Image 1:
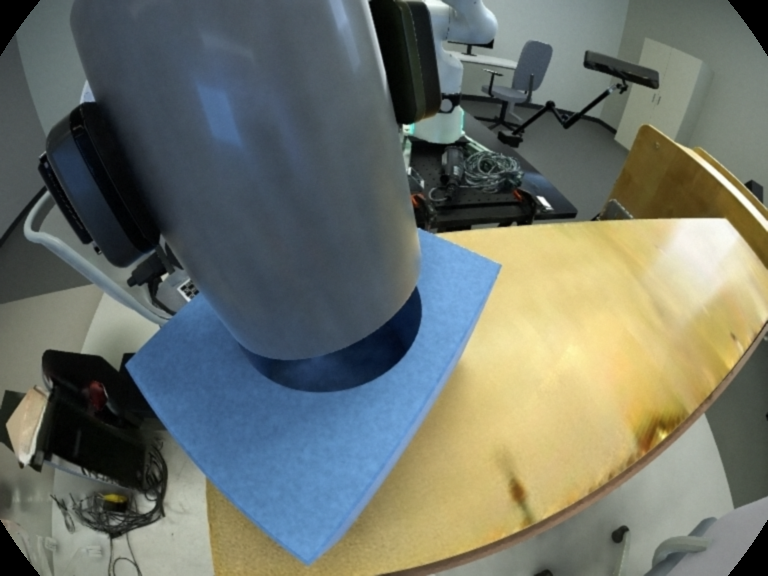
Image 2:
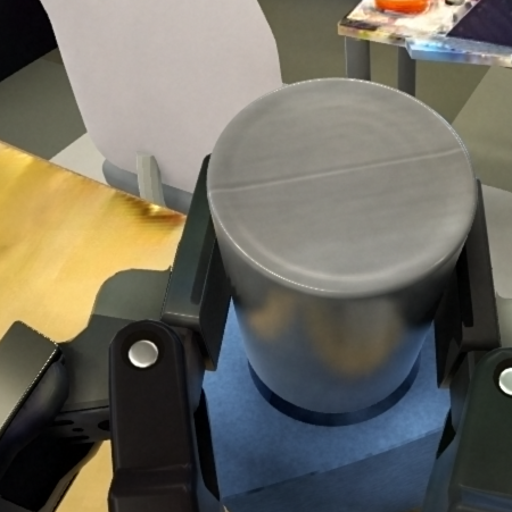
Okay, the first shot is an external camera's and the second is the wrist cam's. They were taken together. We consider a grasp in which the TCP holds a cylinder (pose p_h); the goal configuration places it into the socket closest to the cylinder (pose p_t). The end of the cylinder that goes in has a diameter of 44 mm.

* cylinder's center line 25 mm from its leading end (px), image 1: x=271, y=166
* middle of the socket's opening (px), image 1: x=324, y=302
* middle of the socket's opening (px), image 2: x=333, y=349
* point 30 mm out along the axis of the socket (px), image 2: x=322, y=272
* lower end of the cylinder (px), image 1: x=318, y=275
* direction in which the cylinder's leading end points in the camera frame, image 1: [0.21, 0.71, 0.67]
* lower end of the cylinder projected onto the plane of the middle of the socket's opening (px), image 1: x=323, y=302
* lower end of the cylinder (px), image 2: x=330, y=328
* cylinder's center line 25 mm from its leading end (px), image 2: x=335, y=282
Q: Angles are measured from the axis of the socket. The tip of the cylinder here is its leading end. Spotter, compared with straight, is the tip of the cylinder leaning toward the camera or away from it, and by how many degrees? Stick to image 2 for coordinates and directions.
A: Away from the camera, 14.3°
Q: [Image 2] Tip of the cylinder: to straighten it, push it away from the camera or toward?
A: Toward
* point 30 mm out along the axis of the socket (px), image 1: x=304, y=191
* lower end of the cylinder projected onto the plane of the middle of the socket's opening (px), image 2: x=333, y=349
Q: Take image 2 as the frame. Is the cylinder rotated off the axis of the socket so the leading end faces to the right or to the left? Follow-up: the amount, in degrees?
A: 5.1 deg left
